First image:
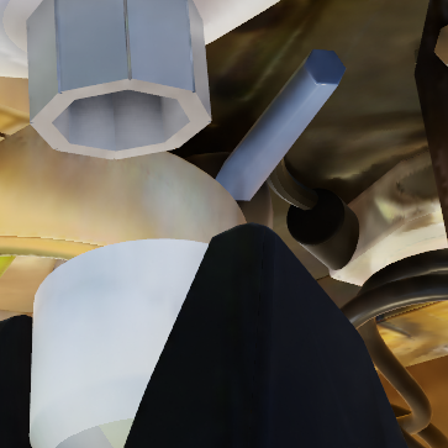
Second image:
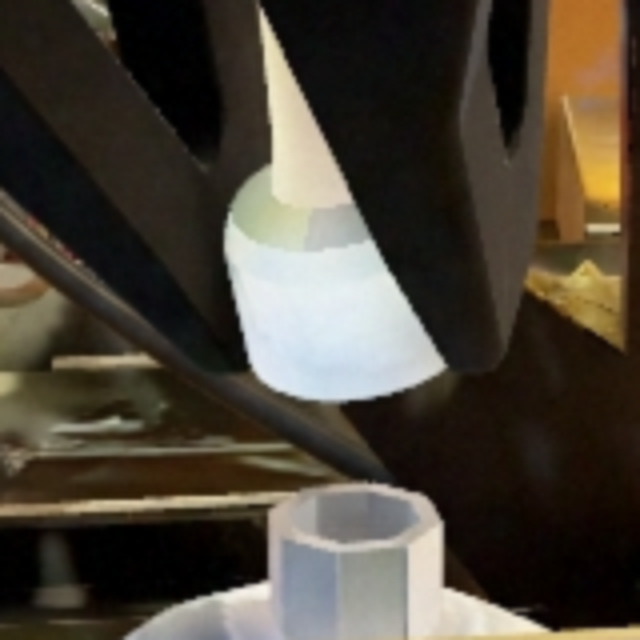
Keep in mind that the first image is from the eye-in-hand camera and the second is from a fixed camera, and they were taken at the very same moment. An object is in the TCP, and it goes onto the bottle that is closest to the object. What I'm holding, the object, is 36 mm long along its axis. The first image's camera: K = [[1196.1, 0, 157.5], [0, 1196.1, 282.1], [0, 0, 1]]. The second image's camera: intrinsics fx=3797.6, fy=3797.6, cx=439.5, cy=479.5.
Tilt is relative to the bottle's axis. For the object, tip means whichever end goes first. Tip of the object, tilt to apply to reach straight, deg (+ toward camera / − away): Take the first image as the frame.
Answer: 14.6°
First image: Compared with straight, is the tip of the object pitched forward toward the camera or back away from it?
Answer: The tip is pitched back away from the camera.
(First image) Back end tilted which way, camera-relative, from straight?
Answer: Toward the camera.
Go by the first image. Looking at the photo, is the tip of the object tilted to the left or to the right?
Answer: To the right.
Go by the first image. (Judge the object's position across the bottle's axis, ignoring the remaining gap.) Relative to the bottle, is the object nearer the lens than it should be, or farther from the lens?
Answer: Farther
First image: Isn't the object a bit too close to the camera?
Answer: No
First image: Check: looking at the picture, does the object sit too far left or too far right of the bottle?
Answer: Too far right
